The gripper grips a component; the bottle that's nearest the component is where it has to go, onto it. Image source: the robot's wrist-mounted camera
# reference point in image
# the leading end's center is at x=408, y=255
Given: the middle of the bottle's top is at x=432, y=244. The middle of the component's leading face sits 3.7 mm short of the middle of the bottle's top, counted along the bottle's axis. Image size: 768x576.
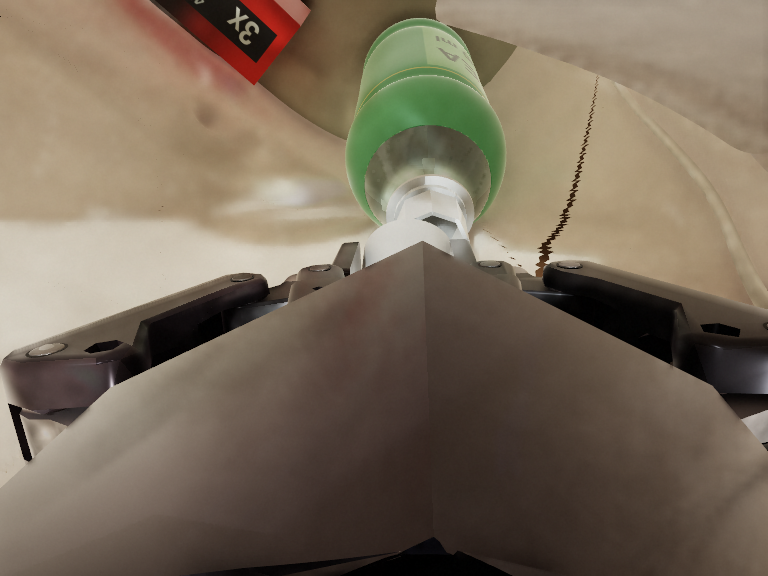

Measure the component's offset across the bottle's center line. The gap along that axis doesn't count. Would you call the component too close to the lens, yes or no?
No
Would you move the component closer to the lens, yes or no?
Yes
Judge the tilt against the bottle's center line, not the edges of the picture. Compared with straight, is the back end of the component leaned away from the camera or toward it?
Away from the camera
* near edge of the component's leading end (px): x=406, y=218
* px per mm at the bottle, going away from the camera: 2.5
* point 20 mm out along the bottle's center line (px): x=435, y=279
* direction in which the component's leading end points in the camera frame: [0.04, -0.68, 0.73]
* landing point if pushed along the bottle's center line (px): x=408, y=249
